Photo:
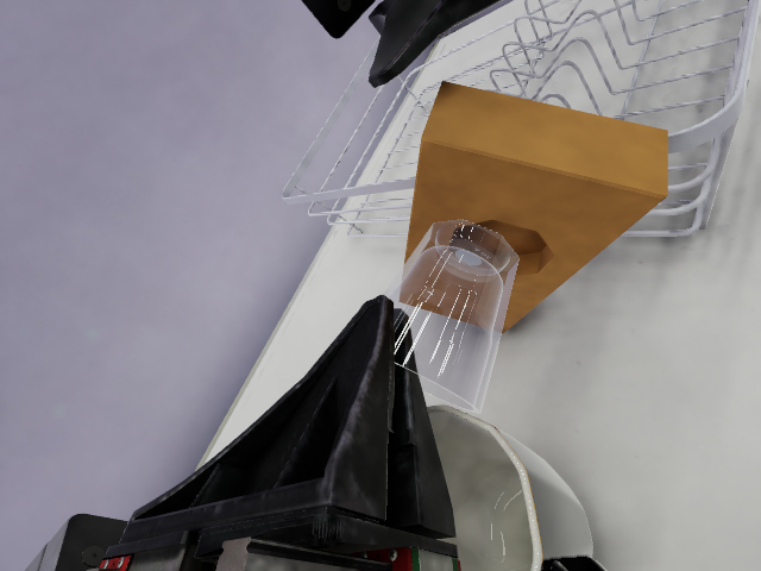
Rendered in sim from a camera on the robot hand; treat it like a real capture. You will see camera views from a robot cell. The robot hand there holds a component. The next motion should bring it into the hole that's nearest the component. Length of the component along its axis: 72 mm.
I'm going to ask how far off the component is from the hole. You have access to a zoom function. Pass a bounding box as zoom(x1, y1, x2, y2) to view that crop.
zoom(330, 150, 640, 460)
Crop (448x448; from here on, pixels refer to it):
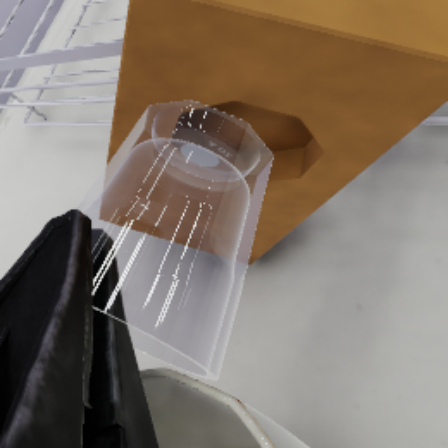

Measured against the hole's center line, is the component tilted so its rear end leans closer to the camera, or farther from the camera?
farther

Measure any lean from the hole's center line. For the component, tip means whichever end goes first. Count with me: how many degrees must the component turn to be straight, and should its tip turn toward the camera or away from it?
3 degrees, away from the camera.

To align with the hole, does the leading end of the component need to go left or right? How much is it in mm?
right, 13.0 mm

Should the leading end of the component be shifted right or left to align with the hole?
right

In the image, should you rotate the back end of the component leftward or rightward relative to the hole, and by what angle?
Rightward, 9°

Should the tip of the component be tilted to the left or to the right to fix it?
The tip should be tilted to the left.

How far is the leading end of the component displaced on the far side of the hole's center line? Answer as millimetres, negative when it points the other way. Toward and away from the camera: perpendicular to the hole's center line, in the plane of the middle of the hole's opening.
-7.9

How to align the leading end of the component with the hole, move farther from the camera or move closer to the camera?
farther
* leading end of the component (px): (204, 141)
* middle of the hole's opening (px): (242, 146)
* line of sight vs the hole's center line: 58°
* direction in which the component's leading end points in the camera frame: [0.45, -0.85, 0.28]
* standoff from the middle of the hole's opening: 5.5 mm
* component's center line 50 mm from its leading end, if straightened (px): (170, 274)
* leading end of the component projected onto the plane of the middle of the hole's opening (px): (208, 128)
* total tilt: 10°
